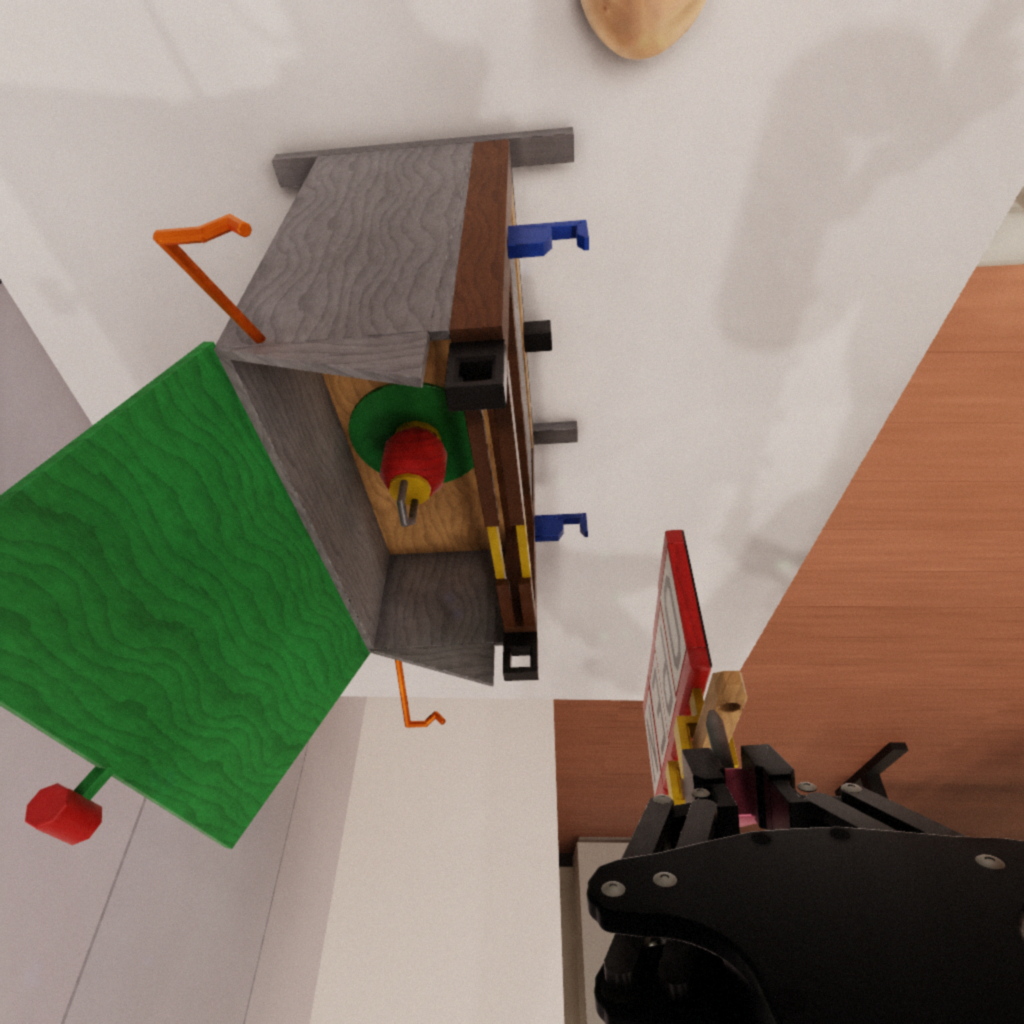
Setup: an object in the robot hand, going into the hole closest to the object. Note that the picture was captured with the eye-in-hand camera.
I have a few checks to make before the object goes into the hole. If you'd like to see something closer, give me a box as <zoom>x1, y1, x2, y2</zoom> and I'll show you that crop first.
<zoom>630, 700, 770, 840</zoom>
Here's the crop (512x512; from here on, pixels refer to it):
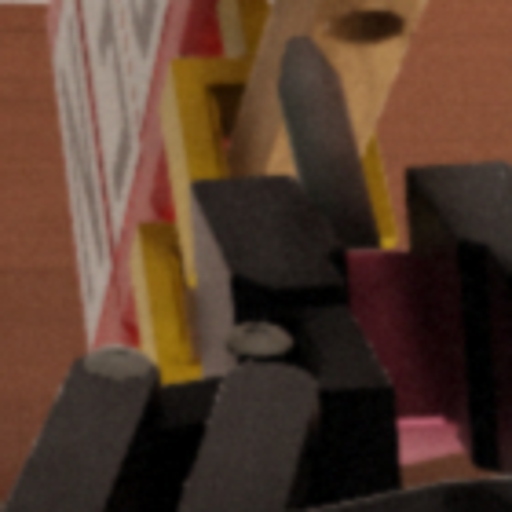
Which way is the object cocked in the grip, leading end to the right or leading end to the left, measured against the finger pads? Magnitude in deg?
left, 0.1°
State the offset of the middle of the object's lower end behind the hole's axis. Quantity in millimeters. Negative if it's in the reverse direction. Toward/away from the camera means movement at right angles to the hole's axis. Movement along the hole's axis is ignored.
-5
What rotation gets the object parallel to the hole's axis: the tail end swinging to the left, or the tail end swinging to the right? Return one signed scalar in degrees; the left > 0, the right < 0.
1.7
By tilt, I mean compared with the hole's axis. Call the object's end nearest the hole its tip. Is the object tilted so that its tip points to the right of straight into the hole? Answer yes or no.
no
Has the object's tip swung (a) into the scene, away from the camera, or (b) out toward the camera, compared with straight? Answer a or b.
b
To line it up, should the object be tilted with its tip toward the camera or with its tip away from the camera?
Tilt it 3.5° with its tip away from the camera.
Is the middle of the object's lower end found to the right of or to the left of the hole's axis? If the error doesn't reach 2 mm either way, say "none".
left
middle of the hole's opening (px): x=364, y=26
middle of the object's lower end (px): x=298, y=39
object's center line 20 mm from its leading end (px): x=356, y=284
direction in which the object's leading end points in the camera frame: [-0.04, -0.78, 0.62]
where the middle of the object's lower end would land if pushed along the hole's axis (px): x=292, y=13
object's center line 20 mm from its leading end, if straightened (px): x=347, y=280
